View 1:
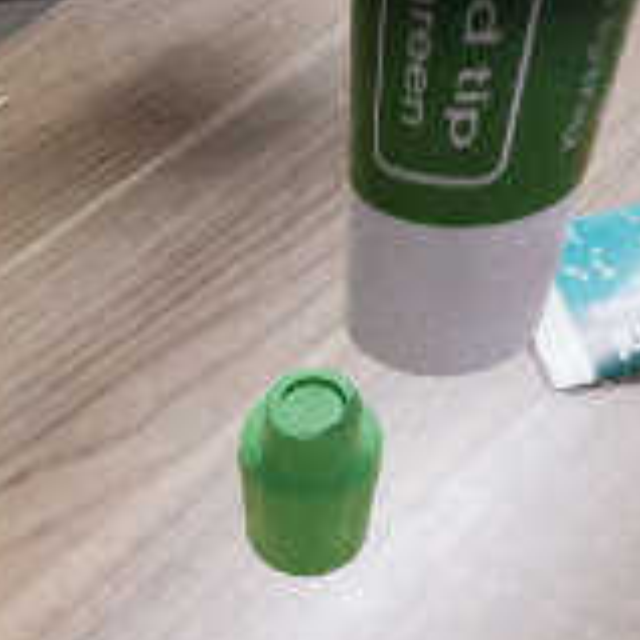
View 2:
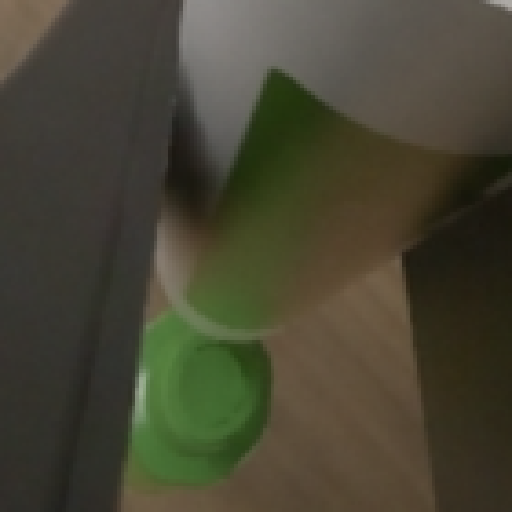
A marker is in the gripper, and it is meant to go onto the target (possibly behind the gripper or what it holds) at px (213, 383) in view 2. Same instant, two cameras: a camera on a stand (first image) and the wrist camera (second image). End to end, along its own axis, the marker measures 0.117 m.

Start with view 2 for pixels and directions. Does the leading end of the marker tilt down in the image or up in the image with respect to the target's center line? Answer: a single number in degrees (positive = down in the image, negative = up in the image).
-3
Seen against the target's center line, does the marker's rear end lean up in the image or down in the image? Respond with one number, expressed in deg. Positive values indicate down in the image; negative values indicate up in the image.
3
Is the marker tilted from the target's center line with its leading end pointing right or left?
right
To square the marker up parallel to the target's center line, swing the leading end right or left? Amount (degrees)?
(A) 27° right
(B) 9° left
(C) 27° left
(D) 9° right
B
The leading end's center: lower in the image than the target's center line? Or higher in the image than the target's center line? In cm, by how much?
1.09 cm higher
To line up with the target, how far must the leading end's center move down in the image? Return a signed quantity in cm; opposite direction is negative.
1.09
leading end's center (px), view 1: (438, 315)
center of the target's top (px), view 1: (312, 403)
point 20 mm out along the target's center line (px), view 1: (320, 254)
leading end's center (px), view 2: (243, 240)
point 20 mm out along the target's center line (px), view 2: (263, 362)
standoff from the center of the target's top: 1.25 cm
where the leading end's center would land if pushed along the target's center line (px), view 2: (216, 263)
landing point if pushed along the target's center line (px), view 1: (416, 400)
